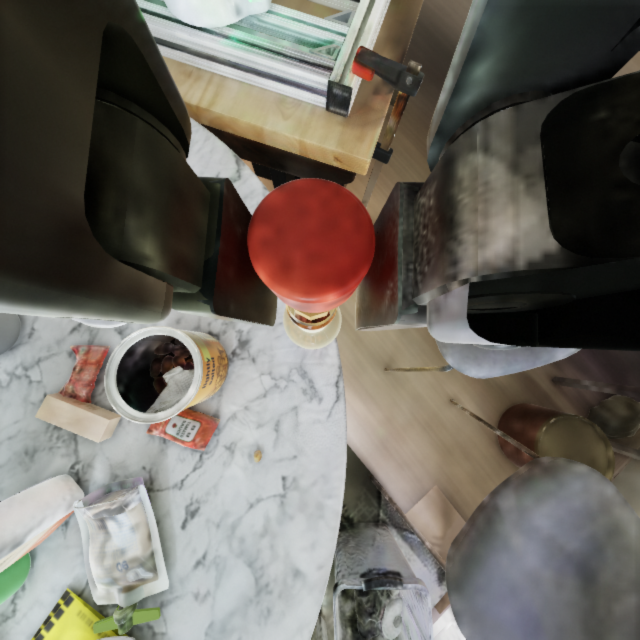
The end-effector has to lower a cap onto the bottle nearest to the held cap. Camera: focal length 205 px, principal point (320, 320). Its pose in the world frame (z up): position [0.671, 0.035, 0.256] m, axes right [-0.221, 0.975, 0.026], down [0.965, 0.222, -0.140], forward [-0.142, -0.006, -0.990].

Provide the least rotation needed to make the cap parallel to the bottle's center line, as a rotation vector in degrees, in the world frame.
[0, -1, 0]

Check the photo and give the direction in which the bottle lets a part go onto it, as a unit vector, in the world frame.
[0.00, 0.00, -1.00]

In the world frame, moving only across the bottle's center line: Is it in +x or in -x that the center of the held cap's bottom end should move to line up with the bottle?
-x

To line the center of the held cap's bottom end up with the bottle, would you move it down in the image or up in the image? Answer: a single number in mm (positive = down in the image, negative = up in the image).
-2

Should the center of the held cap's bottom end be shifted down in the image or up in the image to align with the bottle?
up

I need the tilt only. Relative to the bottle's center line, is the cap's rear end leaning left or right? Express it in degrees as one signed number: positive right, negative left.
-1

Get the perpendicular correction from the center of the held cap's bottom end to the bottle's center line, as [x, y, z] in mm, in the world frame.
[-1.4, -1.1, 0.0]

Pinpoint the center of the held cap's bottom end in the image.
(313, 264)

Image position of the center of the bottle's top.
(312, 293)

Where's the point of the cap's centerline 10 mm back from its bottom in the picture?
(313, 244)

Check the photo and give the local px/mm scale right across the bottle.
2.4

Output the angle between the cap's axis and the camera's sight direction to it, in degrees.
22 degrees

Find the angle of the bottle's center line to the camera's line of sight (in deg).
15 degrees

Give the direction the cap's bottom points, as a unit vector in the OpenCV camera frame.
[-0.02, 0.12, 0.99]

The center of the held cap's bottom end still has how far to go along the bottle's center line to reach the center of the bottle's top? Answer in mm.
33 mm

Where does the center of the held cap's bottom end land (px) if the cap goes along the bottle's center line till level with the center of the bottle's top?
(314, 297)

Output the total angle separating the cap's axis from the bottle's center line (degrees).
1 degree
